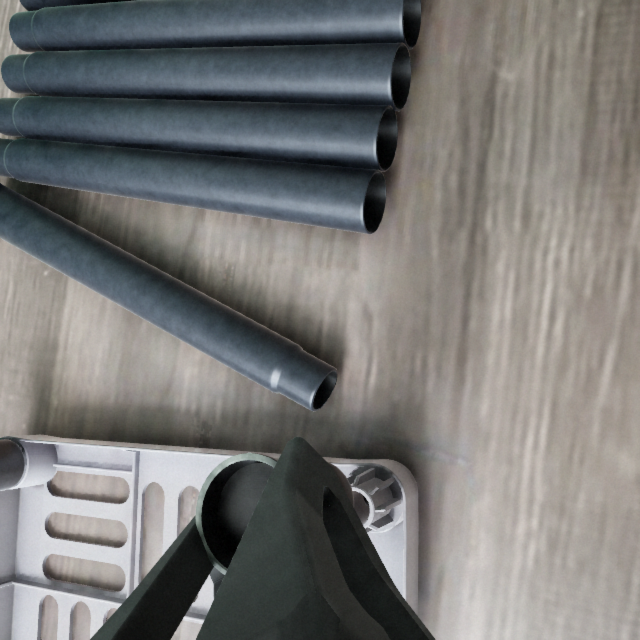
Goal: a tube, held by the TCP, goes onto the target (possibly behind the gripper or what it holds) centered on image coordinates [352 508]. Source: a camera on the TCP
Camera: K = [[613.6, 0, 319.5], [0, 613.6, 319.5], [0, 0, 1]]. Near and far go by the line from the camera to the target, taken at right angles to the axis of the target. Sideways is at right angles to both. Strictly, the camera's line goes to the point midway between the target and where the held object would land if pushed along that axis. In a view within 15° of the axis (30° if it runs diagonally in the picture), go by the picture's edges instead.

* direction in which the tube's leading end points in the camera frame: [0.38, 0.18, 0.91]
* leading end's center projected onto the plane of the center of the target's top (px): (352, 484)
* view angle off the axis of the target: 22.4°
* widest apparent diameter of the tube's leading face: 84 px
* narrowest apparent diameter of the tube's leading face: 74 px

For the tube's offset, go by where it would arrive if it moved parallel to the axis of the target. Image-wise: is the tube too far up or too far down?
Too far up

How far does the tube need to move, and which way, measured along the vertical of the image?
7 mm toward the bottom
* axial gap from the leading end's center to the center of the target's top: 30 mm
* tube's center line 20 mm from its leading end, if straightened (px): (287, 515)
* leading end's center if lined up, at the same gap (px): (317, 529)
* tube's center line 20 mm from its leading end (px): (286, 507)

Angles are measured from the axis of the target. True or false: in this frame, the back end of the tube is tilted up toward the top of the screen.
True

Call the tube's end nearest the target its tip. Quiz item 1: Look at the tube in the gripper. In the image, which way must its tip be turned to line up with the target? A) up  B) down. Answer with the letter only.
A
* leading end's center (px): (317, 500)
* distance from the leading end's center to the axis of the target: 8 mm
